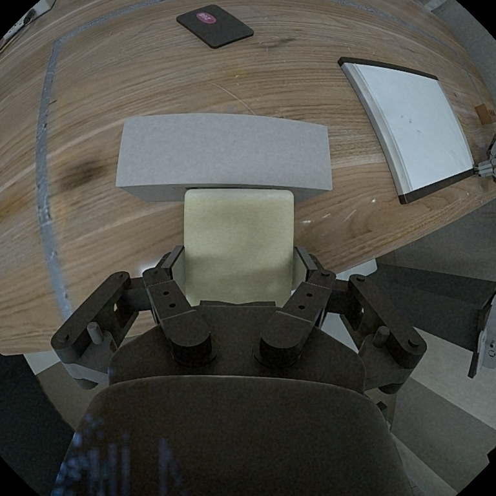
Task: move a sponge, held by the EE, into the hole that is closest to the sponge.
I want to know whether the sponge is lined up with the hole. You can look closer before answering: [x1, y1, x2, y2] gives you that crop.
[120, 90, 360, 330]
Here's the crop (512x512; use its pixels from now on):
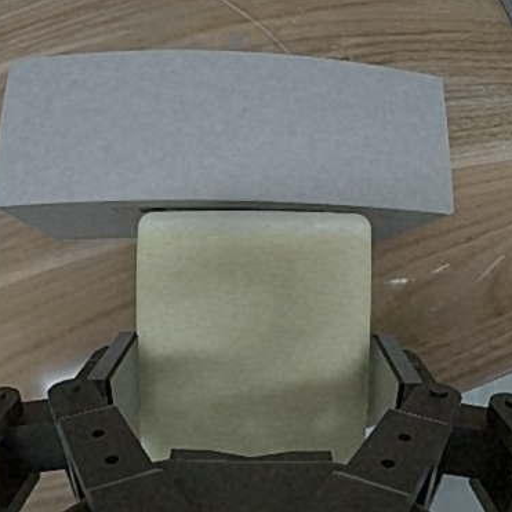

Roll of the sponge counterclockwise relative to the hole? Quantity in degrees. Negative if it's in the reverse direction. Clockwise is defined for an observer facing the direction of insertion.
7

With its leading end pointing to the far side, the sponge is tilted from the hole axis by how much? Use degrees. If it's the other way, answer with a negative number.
-1

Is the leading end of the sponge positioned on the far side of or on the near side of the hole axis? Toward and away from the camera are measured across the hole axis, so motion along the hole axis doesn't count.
near side

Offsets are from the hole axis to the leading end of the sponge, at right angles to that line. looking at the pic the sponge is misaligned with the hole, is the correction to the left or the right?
to the left

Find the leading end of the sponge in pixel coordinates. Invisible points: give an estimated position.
[259, 213]

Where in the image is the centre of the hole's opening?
[256, 215]

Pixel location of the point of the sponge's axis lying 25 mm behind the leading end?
[258, 291]

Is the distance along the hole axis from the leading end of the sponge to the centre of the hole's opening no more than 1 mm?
yes

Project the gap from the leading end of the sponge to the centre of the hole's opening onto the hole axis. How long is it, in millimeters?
1.0 mm

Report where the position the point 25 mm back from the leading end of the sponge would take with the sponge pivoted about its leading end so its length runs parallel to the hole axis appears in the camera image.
[258, 291]

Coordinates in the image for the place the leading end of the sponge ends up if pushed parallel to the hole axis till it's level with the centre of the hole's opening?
[259, 210]

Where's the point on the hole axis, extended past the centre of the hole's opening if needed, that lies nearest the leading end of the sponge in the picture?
[256, 218]
